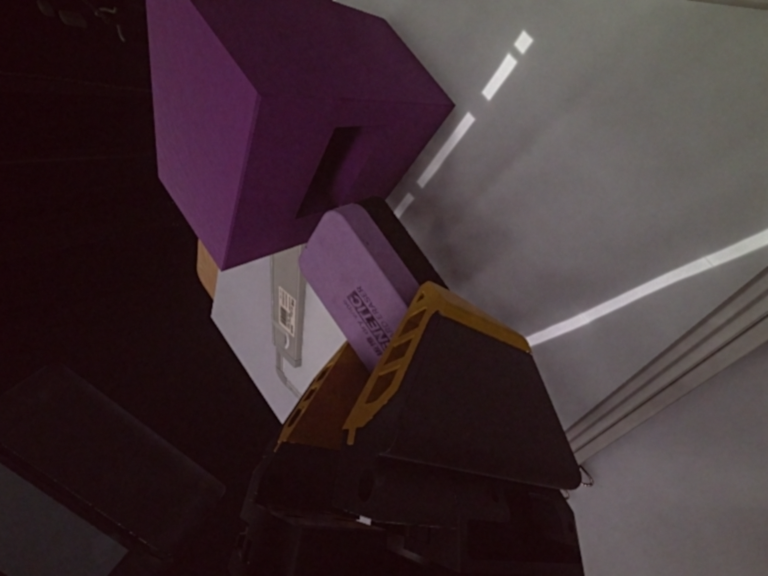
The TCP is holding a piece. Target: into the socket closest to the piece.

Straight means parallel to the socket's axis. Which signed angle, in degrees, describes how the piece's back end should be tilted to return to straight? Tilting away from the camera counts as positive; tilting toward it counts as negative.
-3°

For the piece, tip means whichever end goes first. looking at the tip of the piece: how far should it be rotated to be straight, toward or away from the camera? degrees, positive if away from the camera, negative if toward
+3°

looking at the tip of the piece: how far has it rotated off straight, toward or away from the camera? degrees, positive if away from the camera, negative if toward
-3°

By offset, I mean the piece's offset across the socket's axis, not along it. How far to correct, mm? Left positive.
-16 mm

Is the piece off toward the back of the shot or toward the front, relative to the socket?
Toward the back
